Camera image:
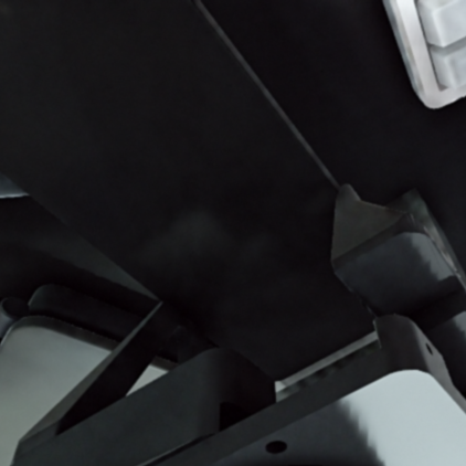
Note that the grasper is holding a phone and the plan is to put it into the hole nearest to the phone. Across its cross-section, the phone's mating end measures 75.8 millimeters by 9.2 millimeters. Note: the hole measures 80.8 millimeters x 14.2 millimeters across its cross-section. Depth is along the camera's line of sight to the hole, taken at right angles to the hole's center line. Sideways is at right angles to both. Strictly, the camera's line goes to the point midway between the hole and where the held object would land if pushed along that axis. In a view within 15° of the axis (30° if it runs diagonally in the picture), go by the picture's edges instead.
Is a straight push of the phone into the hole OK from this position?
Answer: Yes. It's lined up and straight, so push it straight in.
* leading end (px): [342, 341]
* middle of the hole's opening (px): [344, 342]
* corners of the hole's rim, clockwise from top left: [267, 371], [424, 285], [433, 309], [268, 396]
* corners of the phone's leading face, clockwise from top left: [276, 368], [410, 295], [416, 310], [277, 384]
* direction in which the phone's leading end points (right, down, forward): [0.53, 0.62, 0.58]
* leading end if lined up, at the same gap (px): [341, 338]
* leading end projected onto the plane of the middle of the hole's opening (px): [346, 344]
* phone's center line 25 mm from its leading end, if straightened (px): [309, 307]
